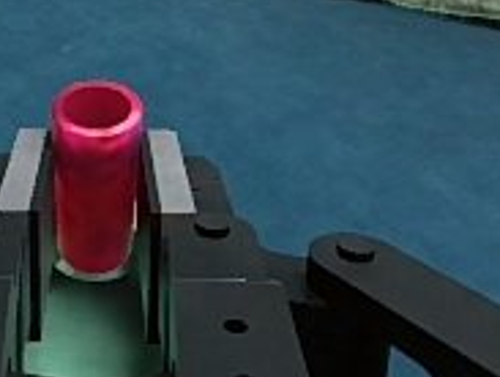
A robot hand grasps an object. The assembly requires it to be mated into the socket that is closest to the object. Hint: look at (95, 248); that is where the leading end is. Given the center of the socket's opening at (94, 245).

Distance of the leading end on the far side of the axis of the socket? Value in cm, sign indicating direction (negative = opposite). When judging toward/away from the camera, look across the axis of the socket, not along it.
-0.3
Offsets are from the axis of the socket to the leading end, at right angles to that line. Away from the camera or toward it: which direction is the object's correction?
Away from the camera.
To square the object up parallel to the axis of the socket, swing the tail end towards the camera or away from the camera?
away
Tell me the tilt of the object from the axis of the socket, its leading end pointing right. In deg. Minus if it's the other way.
0.9
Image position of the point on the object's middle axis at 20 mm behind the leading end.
(95, 173)
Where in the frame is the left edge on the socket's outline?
(46, 244)
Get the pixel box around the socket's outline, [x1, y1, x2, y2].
[46, 213, 142, 281]
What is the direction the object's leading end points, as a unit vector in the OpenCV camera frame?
[-0.02, 0.82, 0.58]
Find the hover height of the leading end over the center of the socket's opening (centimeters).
0.2
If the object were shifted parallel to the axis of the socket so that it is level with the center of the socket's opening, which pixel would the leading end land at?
(94, 255)
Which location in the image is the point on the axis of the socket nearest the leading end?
(94, 238)
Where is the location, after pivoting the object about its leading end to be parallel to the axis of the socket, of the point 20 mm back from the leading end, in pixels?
(97, 169)
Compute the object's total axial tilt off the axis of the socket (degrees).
3.7
